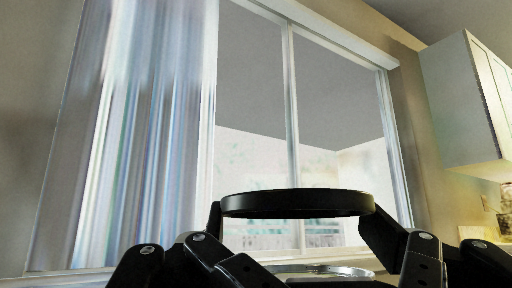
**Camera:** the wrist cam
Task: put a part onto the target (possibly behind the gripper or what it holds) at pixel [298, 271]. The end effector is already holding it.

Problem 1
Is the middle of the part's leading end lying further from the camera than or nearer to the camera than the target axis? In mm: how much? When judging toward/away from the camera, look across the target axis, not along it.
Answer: Unclear from this view: probably between 12.0 mm nearer and 6.0 mm further. A closer look or another angle would help.
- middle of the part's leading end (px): (295,215)
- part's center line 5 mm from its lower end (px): (294,206)
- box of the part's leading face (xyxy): [219, 209, 375, 219]
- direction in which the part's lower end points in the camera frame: [0.01, 0.95, -0.31]
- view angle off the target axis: 84°
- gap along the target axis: 28.2 mm
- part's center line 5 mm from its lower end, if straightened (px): (294,206)
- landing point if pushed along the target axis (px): (298,272)
